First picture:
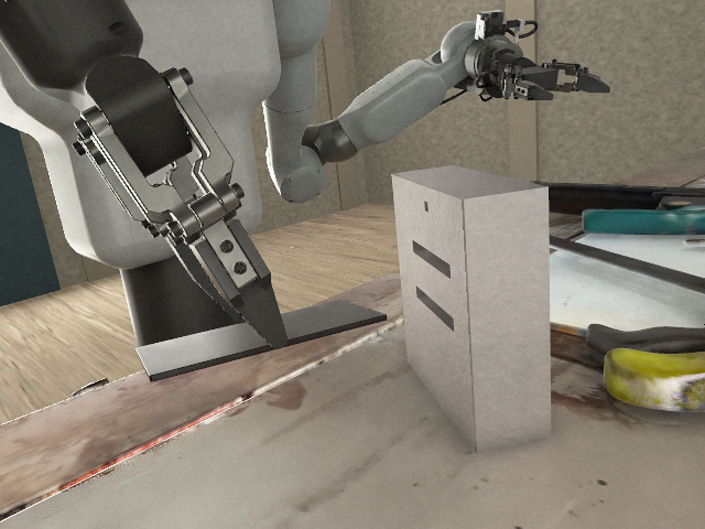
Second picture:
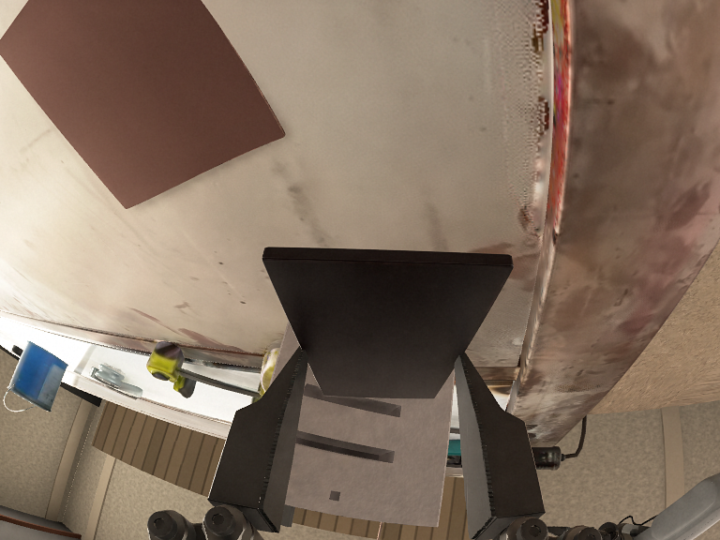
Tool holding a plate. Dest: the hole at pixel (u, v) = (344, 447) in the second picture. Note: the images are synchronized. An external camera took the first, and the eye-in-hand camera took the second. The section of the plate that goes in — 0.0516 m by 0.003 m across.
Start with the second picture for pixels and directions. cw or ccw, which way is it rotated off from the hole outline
ccw
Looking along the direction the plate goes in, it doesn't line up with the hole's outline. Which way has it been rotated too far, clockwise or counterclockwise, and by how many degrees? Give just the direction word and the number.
counterclockwise 7.1
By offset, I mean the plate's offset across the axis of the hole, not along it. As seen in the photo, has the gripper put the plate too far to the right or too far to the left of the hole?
It has put it too far to the right.
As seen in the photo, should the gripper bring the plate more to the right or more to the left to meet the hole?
It should bring it more to the left.
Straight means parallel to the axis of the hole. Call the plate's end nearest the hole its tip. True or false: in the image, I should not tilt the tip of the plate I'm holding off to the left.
False
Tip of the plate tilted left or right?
Right
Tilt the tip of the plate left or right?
Left
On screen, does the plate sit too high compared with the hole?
Yes
